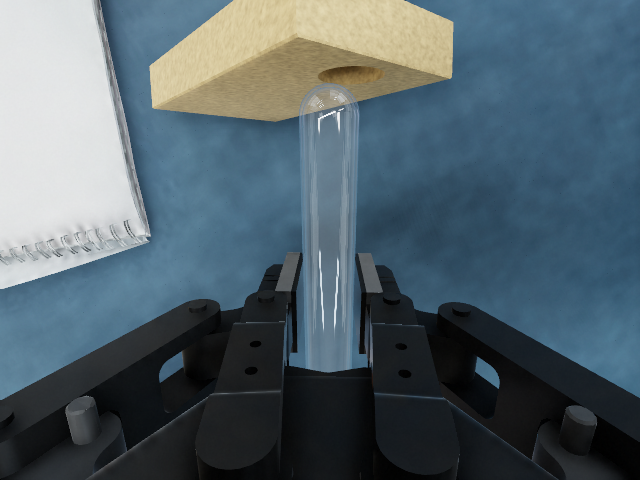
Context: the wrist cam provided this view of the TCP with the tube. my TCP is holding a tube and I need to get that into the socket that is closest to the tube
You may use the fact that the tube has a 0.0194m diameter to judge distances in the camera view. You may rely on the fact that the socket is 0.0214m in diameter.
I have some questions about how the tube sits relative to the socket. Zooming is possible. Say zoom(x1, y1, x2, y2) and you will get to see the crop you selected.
zoom(150, 0, 460, 310)
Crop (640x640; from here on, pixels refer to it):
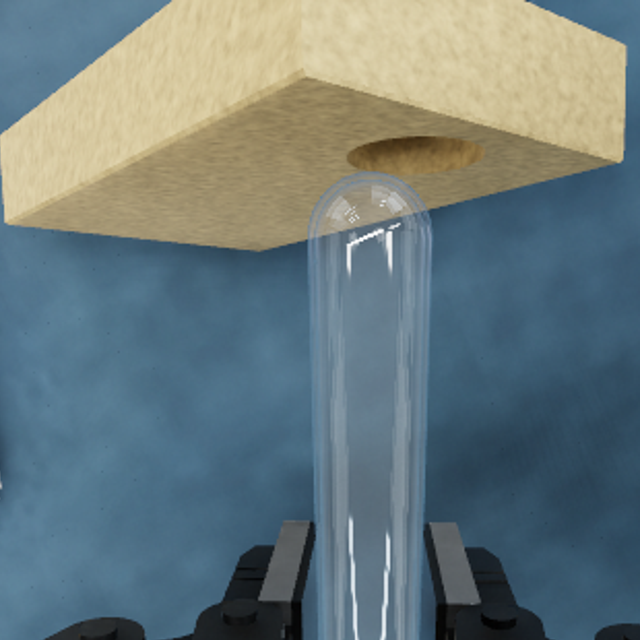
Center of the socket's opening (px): [415, 156]
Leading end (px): [370, 171]
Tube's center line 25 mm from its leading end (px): [369, 336]
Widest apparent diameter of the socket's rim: 139 px
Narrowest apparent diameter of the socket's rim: 38 px
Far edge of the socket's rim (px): [413, 174]
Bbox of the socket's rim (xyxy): [346, 136, 484, 174]
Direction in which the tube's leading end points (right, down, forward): [-0.01, -0.92, -0.40]
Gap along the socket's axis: 3.0 mm
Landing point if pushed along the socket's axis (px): [369, 150]
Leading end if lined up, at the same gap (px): [415, 177]

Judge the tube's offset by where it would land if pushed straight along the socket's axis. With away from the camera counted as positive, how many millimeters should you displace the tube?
4.2 mm

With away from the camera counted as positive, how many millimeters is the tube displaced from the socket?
-4.2 mm

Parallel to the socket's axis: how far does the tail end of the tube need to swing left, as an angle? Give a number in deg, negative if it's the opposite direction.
-1

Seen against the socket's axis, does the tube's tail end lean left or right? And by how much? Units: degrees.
1° left

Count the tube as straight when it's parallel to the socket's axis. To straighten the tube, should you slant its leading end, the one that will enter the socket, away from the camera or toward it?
away
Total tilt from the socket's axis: 16°
